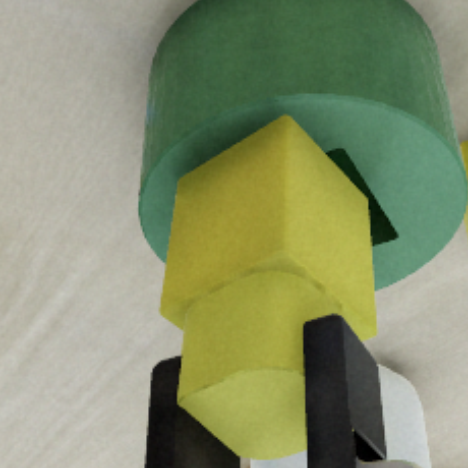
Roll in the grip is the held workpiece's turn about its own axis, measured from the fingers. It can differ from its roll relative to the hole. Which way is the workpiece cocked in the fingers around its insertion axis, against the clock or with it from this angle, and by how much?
Against the clock, 11°
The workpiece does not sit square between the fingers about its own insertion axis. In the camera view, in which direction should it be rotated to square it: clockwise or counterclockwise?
Clockwise
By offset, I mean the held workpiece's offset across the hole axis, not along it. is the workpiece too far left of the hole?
yes
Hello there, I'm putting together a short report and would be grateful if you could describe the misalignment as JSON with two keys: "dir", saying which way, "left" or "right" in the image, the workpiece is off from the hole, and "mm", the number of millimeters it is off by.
{"dir": "left", "mm": 6.2}
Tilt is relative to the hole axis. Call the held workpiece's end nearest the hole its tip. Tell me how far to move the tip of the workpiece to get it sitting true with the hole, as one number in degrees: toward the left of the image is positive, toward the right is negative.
3°
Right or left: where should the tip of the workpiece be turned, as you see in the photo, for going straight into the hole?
left
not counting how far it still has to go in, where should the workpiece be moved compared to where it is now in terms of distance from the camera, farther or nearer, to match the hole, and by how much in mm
farther, 13.8 mm
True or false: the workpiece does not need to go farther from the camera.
False
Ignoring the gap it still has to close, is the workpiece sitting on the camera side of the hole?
Yes
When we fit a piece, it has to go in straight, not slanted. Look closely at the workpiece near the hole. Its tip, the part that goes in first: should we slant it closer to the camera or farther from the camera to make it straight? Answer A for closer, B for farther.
A
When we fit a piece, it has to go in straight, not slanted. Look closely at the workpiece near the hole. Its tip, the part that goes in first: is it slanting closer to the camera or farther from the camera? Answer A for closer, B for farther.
B
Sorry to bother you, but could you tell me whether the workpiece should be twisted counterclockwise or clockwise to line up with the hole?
Clockwise
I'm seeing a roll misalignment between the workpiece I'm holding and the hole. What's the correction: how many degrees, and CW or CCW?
11° CW
